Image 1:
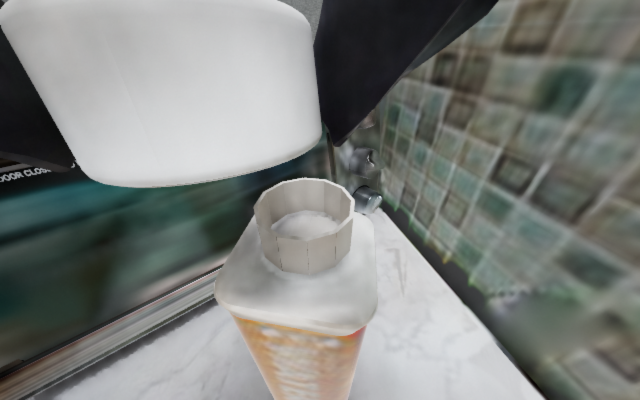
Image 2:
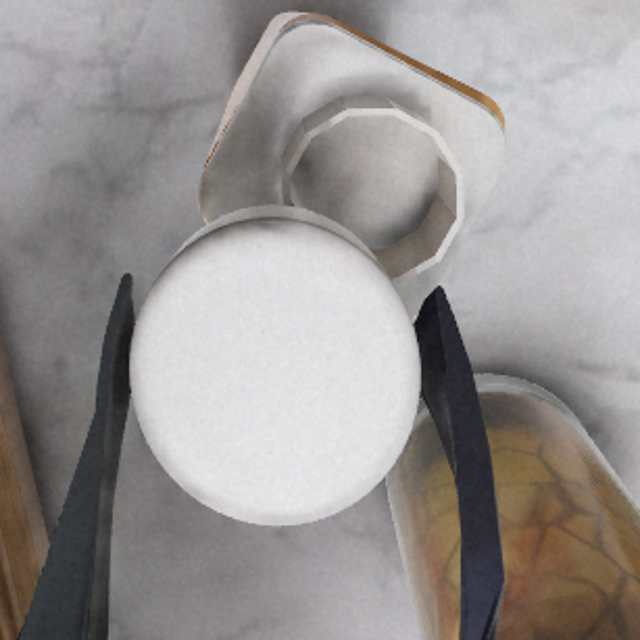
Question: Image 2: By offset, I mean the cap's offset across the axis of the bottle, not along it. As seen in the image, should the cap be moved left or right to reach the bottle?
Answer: Right

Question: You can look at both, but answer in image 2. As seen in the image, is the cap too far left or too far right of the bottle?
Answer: Too far left

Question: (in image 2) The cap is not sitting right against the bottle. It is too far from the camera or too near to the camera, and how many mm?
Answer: Too far from the camera, by 10 mm.

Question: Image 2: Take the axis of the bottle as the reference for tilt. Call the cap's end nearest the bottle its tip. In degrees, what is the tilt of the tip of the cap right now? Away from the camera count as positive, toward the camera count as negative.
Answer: +9°
